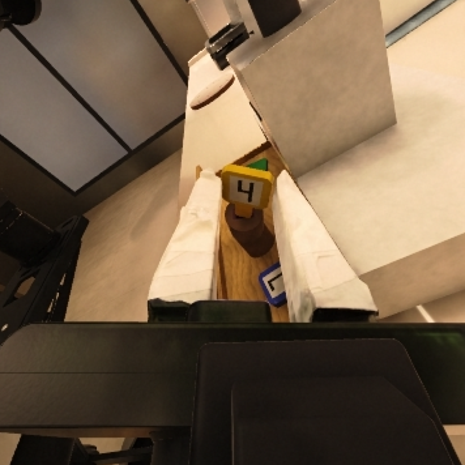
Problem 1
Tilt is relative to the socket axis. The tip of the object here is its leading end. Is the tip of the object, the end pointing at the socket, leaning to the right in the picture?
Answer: No
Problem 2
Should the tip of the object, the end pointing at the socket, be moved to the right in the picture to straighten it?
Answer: Yes
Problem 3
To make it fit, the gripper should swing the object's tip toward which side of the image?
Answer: Right
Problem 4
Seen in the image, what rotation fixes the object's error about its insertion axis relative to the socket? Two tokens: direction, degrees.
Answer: anticlockwise 17
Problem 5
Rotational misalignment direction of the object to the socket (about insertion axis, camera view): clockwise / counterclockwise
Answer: clockwise
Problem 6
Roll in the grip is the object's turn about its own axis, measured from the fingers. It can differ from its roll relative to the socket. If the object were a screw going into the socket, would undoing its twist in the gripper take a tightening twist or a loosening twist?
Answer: It would take a loosening twist of 16 degrees.
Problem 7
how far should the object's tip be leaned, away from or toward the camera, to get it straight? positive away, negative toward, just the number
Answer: +9°
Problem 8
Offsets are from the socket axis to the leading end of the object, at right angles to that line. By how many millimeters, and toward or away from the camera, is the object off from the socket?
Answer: 2.2 mm toward the camera.
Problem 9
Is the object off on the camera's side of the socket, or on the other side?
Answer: the camera's side
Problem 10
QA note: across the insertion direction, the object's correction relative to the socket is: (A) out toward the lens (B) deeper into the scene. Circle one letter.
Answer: B
